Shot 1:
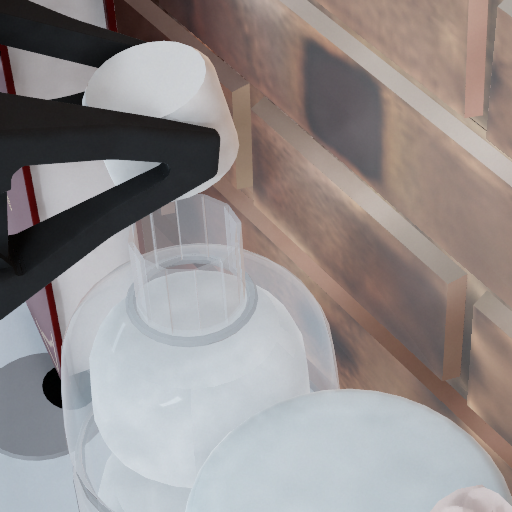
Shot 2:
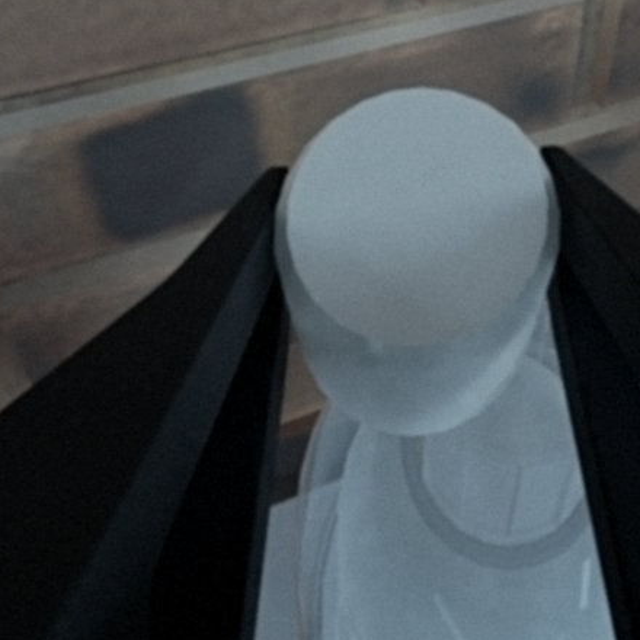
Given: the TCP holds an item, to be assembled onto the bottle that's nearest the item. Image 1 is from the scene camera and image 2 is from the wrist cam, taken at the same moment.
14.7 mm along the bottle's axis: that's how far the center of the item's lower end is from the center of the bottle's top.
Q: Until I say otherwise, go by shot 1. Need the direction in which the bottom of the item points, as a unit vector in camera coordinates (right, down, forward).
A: [0.25, 0.64, 0.73]
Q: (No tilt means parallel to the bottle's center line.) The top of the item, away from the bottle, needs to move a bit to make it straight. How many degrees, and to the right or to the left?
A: 12.1° to the right
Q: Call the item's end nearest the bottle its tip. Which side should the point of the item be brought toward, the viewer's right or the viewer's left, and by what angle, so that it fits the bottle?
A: The viewer's left, 12.1°
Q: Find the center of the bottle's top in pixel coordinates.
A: (184, 232)
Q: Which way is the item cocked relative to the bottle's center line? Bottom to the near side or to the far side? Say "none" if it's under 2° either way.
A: none
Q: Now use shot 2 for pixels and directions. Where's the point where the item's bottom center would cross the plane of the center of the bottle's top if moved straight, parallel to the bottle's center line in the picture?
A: (415, 345)
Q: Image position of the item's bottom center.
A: (416, 292)
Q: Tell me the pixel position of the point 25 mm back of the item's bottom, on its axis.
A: (416, 219)
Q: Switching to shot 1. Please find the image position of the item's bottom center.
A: (174, 155)
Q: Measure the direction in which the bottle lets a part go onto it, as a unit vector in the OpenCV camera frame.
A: [0.04, 0.70, 0.72]
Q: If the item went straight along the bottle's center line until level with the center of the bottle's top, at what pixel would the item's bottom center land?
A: (178, 193)
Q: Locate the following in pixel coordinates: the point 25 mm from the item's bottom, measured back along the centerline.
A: (148, 92)
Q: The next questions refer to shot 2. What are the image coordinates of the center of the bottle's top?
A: (514, 357)
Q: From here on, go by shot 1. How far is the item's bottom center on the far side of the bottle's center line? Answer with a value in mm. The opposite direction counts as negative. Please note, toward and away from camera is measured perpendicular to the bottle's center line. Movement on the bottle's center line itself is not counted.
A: 16.0
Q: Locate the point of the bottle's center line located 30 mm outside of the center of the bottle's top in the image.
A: (176, 153)
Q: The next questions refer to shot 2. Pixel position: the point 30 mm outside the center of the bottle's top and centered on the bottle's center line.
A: (532, 241)
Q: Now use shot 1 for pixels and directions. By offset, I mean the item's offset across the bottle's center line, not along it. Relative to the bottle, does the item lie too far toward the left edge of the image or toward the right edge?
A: It lies too far toward the left edge.
